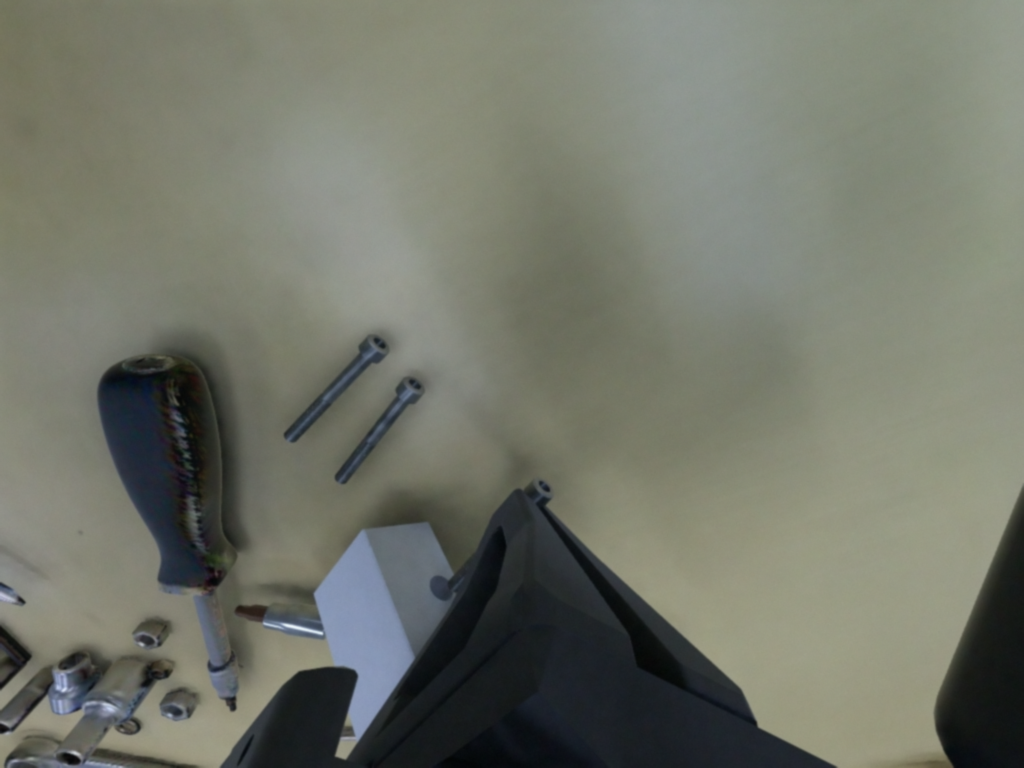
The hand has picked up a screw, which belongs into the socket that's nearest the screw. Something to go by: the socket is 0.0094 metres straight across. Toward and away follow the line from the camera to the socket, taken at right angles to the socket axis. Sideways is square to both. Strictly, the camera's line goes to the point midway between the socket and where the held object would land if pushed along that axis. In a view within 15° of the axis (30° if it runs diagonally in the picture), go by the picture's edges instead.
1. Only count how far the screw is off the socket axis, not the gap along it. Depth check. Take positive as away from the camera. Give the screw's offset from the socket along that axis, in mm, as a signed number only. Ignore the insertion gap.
+2

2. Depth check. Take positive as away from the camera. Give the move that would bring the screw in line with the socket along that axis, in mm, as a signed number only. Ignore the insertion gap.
-2

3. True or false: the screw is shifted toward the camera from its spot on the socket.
False

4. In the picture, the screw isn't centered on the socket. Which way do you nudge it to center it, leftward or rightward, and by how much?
Leftward, 3 mm

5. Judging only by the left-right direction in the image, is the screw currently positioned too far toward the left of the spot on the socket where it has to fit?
No

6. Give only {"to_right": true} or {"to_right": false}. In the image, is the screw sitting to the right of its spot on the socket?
{"to_right": true}
